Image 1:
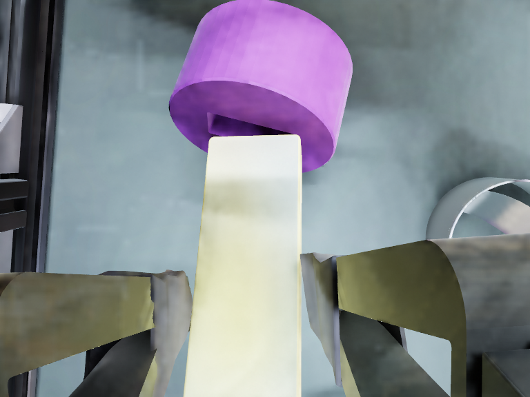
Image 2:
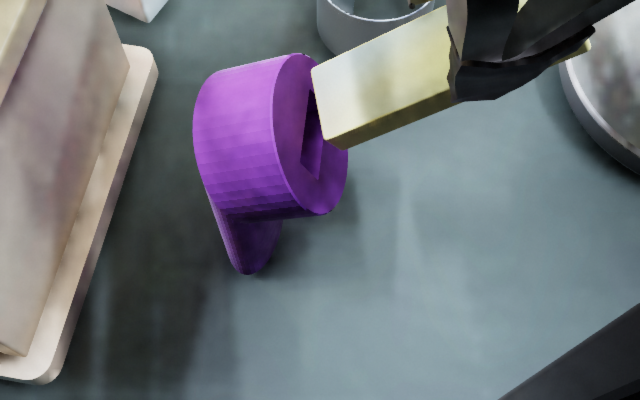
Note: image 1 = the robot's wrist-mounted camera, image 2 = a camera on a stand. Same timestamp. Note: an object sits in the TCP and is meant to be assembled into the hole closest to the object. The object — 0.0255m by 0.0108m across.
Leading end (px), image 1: (256, 145)
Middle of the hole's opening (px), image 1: (250, 133)
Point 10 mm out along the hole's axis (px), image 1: (242, 162)
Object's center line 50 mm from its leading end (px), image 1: (247, 320)
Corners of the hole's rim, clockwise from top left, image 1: (206, 111), (296, 134), (291, 154), (208, 132)
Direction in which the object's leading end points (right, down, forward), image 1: [0.04, -0.90, 0.44]
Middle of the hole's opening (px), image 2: (314, 134)
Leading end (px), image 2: (324, 110)
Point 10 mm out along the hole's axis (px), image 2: (342, 129)
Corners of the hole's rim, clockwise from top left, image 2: (309, 88), (326, 108), (318, 180), (299, 162)
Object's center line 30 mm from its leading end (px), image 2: (413, 71)
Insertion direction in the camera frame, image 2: [-0.89, 0.11, 0.45]
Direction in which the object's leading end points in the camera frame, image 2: [-0.85, 0.32, 0.41]
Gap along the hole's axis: 7 mm
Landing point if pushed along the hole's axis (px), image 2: (304, 114)
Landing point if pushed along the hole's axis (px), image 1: (262, 124)
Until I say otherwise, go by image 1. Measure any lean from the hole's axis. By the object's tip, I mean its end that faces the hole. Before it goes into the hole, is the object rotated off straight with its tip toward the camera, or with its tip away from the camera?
It's rotated with its tip away from the camera.
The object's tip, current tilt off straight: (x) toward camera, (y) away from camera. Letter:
y
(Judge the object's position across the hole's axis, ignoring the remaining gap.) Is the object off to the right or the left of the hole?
It's off to the right.
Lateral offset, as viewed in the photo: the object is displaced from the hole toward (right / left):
Right
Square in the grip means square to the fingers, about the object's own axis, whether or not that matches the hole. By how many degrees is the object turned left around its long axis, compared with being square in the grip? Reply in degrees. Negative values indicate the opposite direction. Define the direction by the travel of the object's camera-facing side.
5
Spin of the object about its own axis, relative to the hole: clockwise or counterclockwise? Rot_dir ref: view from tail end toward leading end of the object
Counterclockwise
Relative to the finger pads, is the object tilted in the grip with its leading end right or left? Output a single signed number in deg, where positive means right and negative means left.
5
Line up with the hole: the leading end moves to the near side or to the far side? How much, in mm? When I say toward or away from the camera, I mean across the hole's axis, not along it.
Far side, 7 mm
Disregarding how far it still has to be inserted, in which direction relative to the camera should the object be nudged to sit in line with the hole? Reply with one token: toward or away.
away
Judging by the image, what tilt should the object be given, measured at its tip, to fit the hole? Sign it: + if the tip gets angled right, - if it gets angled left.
11°
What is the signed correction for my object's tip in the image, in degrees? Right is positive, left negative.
11°
